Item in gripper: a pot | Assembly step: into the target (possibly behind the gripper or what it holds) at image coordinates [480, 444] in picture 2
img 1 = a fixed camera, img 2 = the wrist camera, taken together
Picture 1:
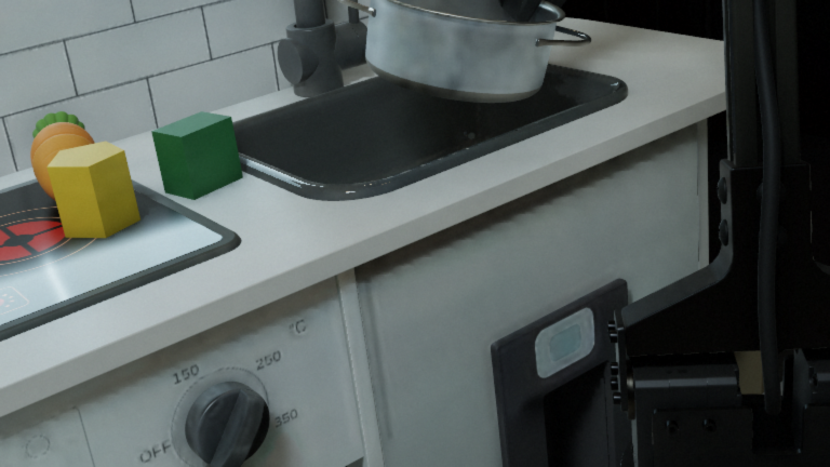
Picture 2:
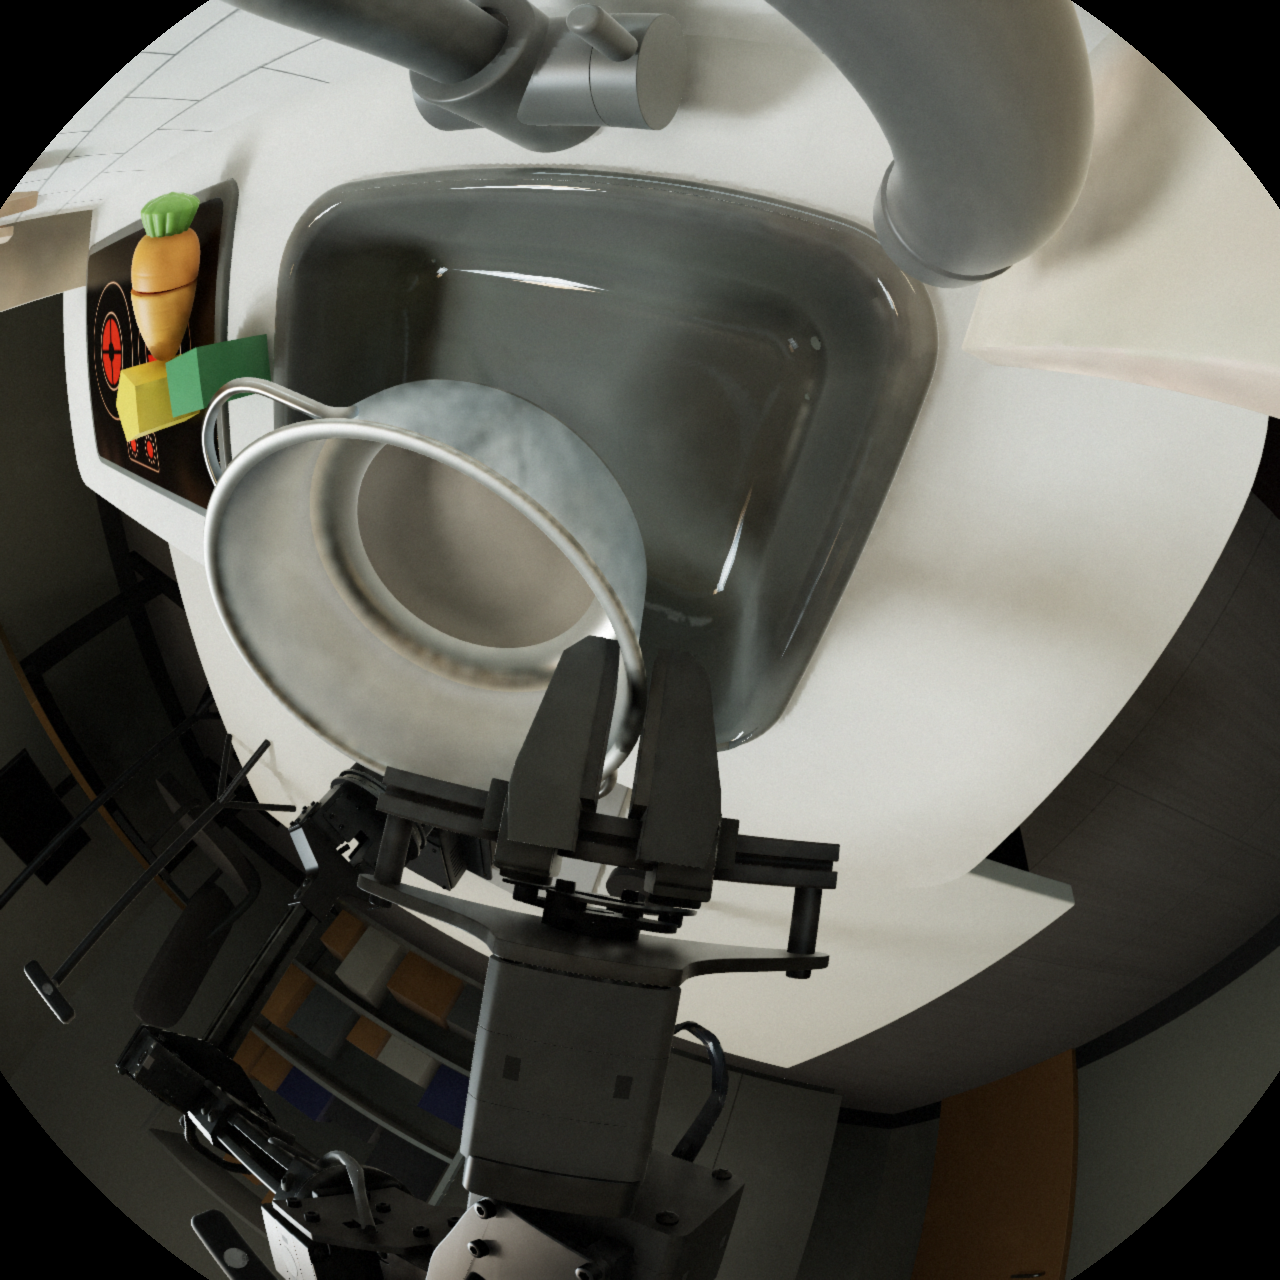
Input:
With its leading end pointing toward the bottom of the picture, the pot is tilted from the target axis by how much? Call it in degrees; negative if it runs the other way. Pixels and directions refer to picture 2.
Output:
-14
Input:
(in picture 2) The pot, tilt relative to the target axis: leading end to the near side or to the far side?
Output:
Far side
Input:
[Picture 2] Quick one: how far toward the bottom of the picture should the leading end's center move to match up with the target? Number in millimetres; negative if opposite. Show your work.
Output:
Leading end at [470, 547], target at [480, 444]
Gap along the axis ≈ 19.7 mm
Pushed straight in, it lands at [504, 526]
Its miss has a component of 84.4 px toward the bottom of the picture
Scale that way ≈ 2.98 px/mm
Offset = 84.4 / 2.98 = 28.3 mm
Answer: -28.3
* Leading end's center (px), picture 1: [452, 80]
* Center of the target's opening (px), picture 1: [414, 109]
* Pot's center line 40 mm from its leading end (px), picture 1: [462, 17]
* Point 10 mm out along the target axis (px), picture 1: [412, 94]
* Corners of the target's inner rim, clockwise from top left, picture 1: [197, 135], [464, 49], [634, 83], [343, 194]
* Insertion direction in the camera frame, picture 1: [0.12, 0.91, 0.40]
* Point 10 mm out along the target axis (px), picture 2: [462, 451]
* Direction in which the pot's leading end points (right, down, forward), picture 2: [0.14, -0.67, 0.73]
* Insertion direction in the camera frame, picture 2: [0.32, -0.49, 0.81]
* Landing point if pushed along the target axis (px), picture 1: [455, 111]
